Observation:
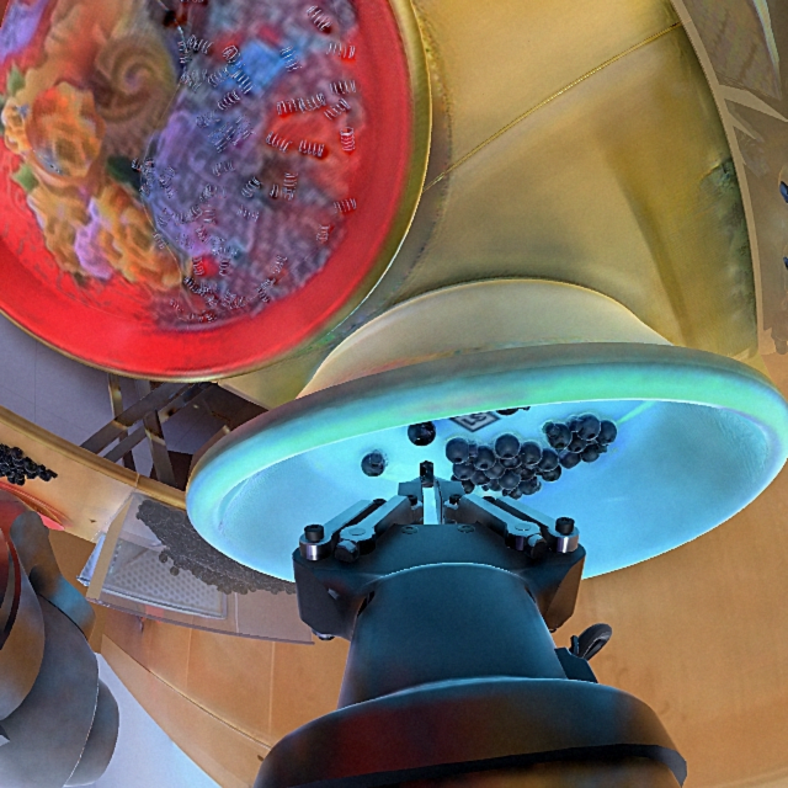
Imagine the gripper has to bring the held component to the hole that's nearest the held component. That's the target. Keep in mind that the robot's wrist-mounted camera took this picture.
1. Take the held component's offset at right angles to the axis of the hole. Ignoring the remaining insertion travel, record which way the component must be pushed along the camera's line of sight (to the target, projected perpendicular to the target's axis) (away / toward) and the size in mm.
Away, 2.4 mm

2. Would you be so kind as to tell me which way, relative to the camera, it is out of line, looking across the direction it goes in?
Toward the camera

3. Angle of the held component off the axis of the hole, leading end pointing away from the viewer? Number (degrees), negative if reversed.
0

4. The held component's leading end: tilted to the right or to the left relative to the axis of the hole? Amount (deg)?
0 deg

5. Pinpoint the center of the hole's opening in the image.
(422, 441)

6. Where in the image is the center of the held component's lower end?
(426, 461)

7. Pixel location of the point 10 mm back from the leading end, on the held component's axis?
(426, 476)

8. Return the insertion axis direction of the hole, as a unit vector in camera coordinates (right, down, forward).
[0.00, -0.80, 0.59]

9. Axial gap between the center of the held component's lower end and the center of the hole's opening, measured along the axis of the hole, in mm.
14.6 mm

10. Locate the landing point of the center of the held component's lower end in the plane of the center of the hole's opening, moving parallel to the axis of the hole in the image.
(425, 439)
